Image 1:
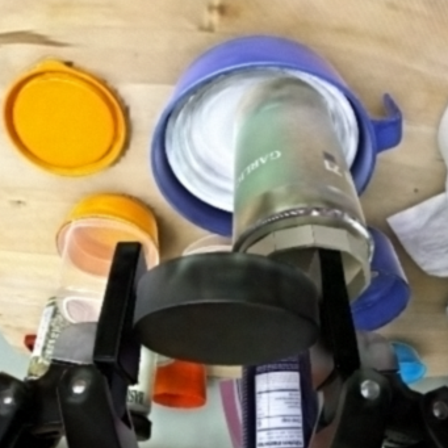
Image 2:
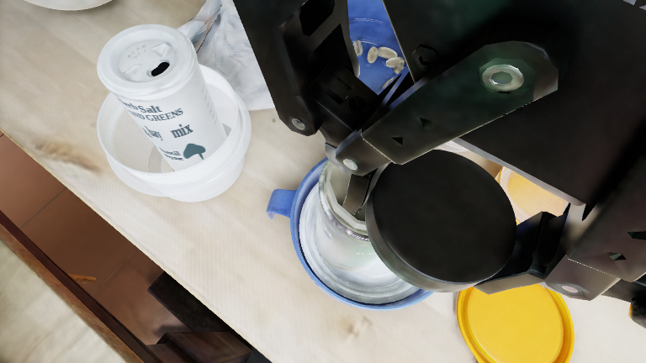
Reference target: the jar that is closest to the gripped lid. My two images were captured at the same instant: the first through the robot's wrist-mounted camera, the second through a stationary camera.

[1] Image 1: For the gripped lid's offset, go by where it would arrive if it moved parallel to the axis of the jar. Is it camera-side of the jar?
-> Yes.
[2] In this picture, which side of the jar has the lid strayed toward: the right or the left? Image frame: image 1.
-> It has strayed toward the left.
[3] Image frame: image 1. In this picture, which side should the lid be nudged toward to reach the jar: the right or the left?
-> It should be nudged toward the right.
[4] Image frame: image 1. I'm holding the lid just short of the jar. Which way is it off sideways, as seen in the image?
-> Left.
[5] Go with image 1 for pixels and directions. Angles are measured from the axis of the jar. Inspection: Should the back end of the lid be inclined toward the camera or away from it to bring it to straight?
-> The back end should be inclined 6° toward the camera.
